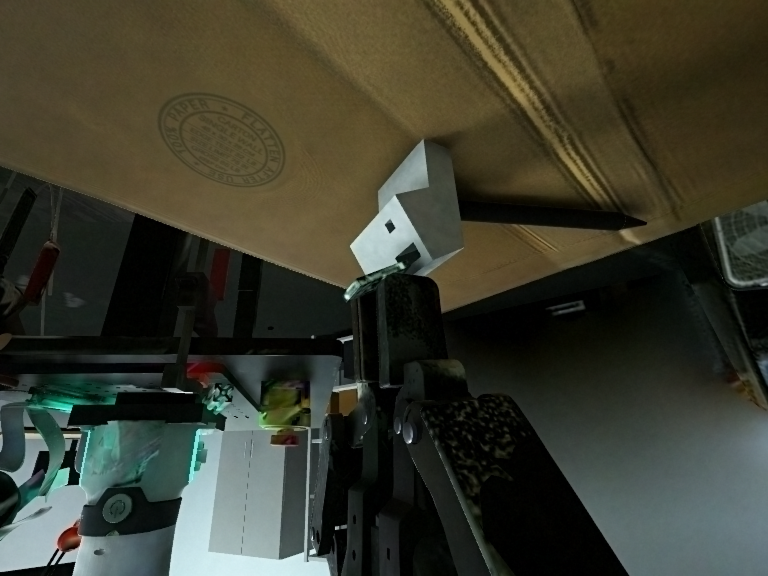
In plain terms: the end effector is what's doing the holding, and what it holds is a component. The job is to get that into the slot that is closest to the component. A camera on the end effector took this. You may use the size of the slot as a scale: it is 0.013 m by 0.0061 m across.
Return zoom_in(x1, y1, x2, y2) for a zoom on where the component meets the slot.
zoom_in(300, 200, 450, 350)
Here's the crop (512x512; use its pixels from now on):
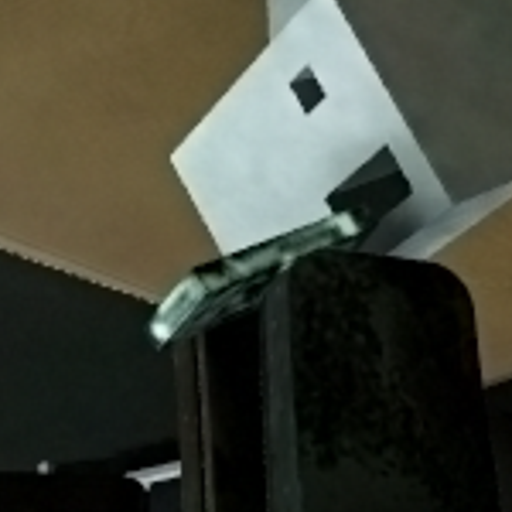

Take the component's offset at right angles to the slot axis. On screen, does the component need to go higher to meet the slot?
Yes

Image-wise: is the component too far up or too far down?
Too far down

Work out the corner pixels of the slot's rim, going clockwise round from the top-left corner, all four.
(324, 198), (386, 143), (414, 192), (349, 243)

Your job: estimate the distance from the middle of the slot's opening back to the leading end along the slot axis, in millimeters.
4.1 mm

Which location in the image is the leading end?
(356, 238)

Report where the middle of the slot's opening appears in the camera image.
(367, 195)

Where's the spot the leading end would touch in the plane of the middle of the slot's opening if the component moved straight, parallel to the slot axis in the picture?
(382, 228)

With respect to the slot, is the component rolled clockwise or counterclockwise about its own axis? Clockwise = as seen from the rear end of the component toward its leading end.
counterclockwise

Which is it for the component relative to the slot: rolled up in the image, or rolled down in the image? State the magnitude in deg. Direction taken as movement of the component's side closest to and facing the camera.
up, 11°

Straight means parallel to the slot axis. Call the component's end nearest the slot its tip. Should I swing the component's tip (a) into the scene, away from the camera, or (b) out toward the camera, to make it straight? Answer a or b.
a

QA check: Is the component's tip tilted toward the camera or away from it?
The tip is tilted 6° toward the camera.

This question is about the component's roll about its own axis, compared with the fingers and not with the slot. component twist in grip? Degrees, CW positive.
-11°

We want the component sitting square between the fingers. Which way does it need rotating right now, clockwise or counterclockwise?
It needs rotating clockwise, by 11°.
